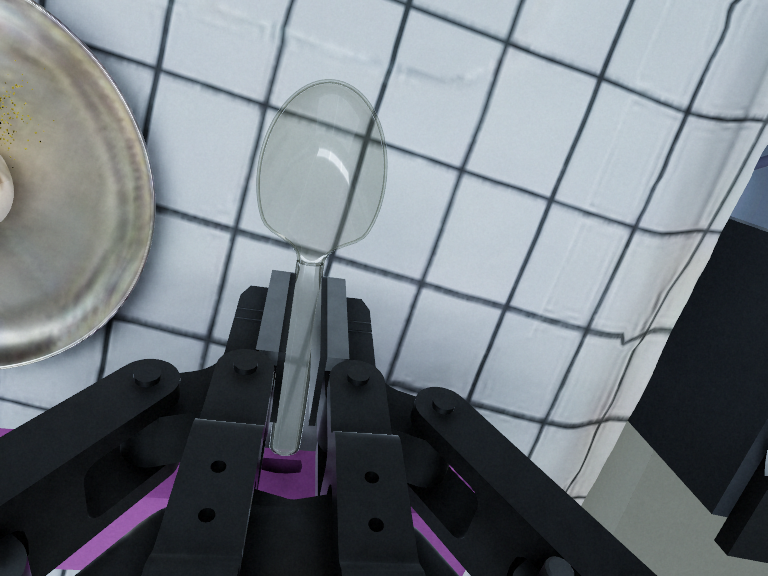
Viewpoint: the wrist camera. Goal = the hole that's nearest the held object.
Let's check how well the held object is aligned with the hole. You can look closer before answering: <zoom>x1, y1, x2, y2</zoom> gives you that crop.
<zoom>200, 380, 310, 490</zoom>
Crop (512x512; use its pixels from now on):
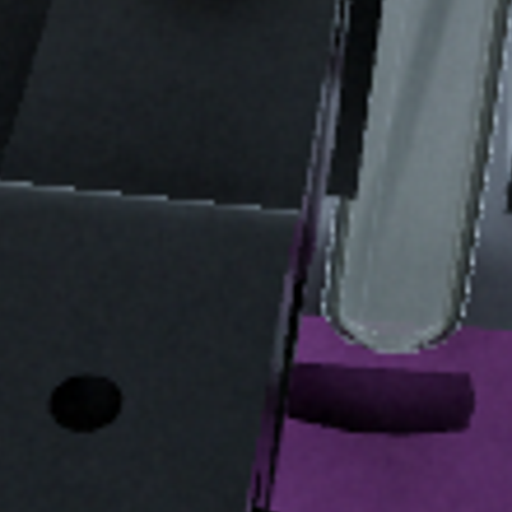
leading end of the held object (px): (388, 349)
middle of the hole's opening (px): (377, 400)
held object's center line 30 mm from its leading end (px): (423, 88)
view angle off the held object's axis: 36°
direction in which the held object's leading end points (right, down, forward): [-0.18, 0.78, 0.60]

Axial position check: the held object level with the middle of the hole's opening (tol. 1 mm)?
no
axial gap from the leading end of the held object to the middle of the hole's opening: 3 mm
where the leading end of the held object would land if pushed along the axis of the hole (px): (385, 376)
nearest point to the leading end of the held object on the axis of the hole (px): (381, 373)
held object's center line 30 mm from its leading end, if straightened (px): (425, 84)

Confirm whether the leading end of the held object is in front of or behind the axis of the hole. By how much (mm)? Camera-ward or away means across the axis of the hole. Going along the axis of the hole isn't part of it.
behind, 2 mm
